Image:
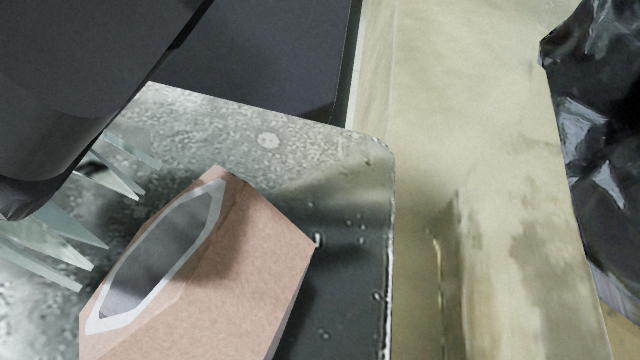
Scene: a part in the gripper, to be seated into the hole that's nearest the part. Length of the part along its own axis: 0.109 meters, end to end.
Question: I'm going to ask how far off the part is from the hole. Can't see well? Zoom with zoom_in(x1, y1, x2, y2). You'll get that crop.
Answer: zoom_in(0, 60, 300, 360)
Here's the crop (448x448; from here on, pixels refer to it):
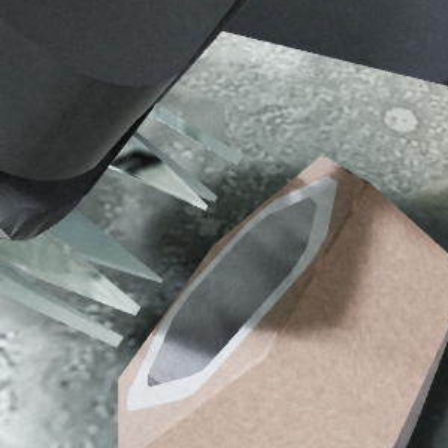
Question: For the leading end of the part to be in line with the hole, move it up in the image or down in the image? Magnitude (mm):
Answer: up, 0.2 mm
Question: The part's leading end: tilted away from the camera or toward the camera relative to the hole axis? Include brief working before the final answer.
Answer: If it were straight, the part would be seen about 78° from end-on
It's seen about 90° from end-on
Its back end leans 90 - 78 = 12° away from the camera, so its leading end points toward the camera
Final answer: toward
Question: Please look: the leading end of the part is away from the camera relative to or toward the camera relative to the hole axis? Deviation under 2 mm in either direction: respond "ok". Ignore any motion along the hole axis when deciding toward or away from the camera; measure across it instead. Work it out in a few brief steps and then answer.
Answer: Leading end at (183, 252), hole at (232, 288)
Gap along the axis ≈ 11.9 mm
Pushed straight in, it lands at (237, 293)
Its miss has a component of 7.0 px toward the camera
Scale that way ≈ 1.58 px/mm
Offset = 7.0 / 1.58 = 4.4 mm
Final answer: toward
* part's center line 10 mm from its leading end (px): (129, 222)
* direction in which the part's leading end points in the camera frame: [0.82, 0.52, 0.25]
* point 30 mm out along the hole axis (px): (93, 181)
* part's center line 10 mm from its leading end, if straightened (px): (135, 215)
